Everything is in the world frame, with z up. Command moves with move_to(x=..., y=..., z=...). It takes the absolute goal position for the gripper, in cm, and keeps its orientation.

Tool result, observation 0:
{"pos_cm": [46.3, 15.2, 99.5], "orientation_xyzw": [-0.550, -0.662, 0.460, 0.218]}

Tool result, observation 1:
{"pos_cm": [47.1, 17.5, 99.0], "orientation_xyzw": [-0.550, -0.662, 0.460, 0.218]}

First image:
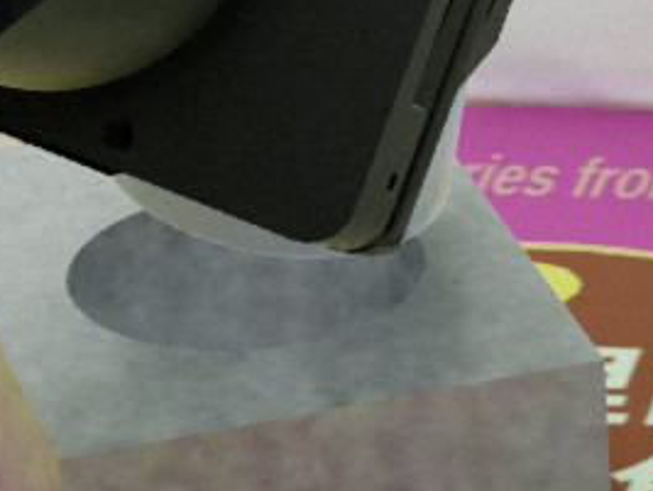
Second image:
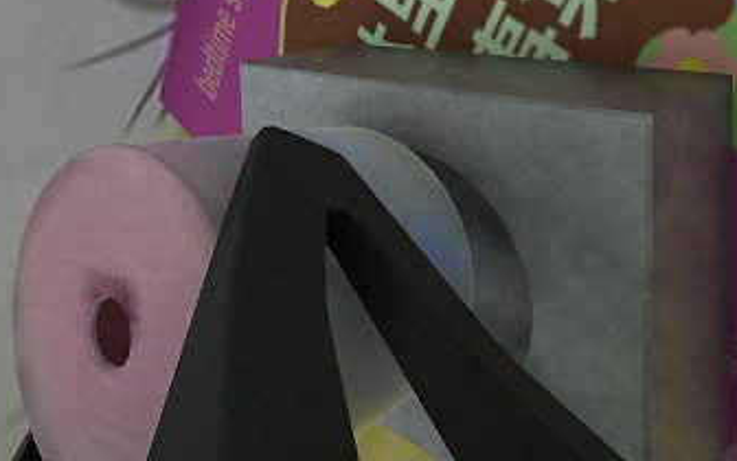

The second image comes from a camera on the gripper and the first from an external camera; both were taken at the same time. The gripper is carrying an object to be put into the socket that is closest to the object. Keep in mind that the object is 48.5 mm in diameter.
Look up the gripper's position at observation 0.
[46.3, 15.2, 99.5]

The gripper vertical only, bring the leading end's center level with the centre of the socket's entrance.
move_to(x=47.1, y=17.5, z=97.8)
